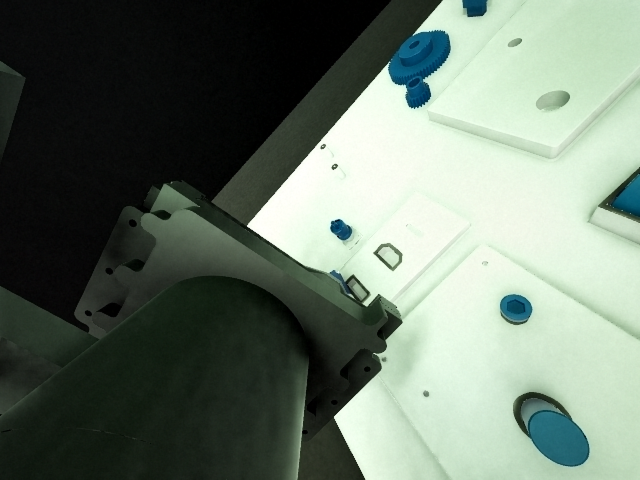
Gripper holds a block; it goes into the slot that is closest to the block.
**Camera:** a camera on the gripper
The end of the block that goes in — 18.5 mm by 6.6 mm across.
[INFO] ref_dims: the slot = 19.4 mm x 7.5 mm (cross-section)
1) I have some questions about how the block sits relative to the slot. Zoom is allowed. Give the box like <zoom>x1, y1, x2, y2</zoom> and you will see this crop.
<zoom>280, 240, 380, 340</zoom>
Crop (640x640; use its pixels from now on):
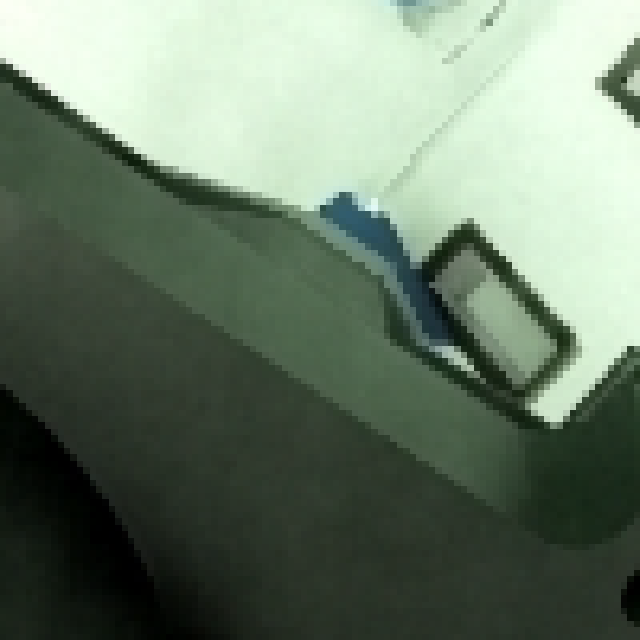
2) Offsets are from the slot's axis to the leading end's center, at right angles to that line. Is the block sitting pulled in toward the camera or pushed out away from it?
Pushed out away from the camera, 9.4 mm.
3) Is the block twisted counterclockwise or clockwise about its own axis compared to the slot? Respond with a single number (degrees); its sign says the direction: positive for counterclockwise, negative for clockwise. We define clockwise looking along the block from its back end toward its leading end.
-16
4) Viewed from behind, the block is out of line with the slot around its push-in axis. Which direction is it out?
Clockwise
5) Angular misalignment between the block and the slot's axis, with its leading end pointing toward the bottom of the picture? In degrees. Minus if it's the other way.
-12
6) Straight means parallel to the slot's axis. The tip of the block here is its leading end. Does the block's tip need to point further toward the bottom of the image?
Yes
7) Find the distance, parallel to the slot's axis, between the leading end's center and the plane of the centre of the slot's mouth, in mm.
6.4 mm
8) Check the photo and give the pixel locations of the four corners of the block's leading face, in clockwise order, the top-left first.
[349, 240], [387, 213], [453, 343], [412, 369]
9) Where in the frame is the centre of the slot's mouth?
[490, 313]
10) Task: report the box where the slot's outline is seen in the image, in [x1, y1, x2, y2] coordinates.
[426, 240, 560, 391]
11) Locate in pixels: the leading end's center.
[399, 290]
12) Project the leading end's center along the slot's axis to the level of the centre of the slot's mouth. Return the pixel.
[423, 302]
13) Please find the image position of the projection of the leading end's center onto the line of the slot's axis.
[468, 301]
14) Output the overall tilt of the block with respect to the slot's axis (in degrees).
13
